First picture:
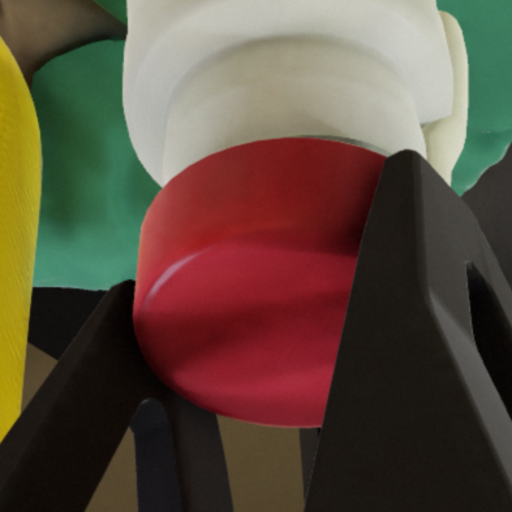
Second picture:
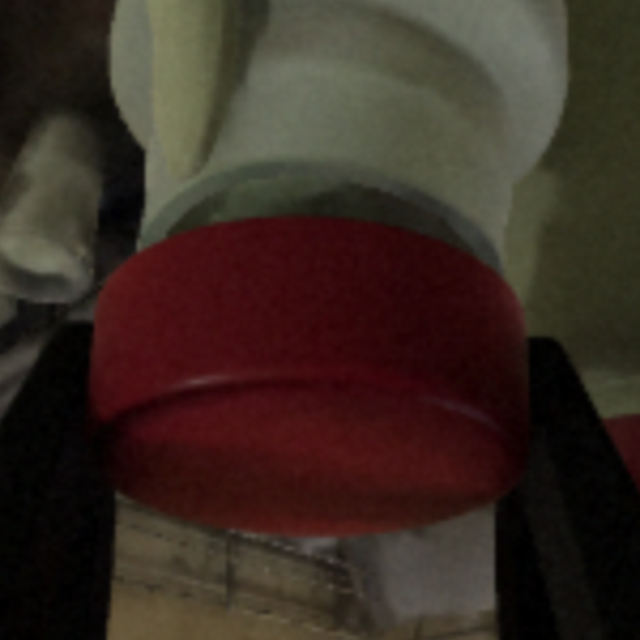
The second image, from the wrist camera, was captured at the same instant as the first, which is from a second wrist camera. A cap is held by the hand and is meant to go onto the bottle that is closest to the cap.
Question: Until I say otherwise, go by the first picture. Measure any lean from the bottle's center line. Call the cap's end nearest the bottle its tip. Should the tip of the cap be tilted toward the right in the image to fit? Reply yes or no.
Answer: no
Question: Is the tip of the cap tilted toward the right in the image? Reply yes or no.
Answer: yes
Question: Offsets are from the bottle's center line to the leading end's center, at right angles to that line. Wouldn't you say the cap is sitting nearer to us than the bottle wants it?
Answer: Yes
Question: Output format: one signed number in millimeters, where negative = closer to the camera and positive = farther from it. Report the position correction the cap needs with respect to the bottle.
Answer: 1.4
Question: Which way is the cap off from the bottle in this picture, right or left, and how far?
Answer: Left, 1.1 mm
